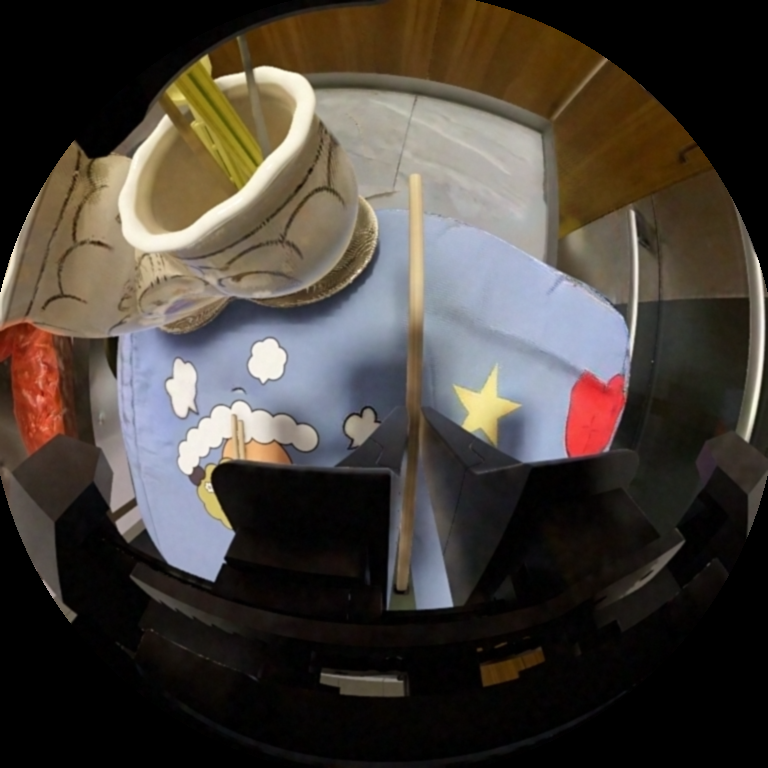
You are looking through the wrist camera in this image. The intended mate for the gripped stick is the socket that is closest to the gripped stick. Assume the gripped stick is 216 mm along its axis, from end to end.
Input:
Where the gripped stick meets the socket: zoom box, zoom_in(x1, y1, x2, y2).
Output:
zoom_in(350, 530, 450, 630)
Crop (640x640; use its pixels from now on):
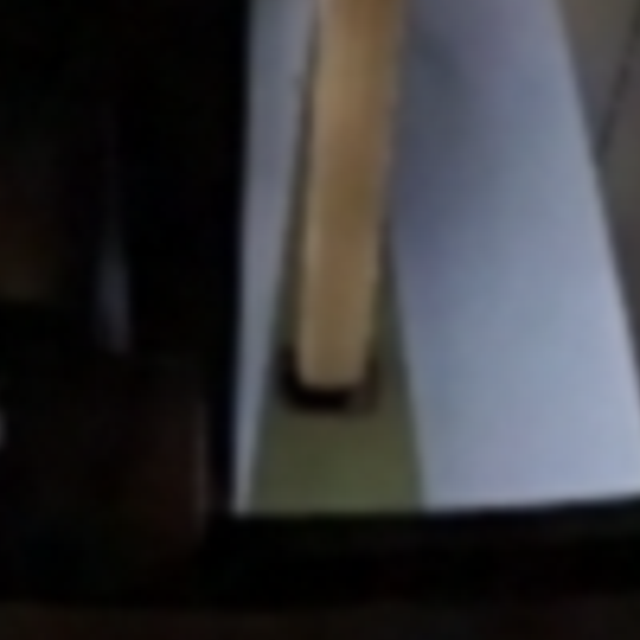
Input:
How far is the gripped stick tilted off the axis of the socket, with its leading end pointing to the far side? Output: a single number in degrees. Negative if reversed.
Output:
+9
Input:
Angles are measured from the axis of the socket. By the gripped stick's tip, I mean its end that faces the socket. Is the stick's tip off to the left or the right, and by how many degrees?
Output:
The right, 4°
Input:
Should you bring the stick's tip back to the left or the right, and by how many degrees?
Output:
The left, 4°
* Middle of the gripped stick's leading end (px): [330, 366]
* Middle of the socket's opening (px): [327, 379]
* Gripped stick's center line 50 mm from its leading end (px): [356, 75]
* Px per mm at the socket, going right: 9.8
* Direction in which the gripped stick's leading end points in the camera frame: [0.00, 0.96, 0.29]
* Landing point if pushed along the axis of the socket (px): [328, 374]
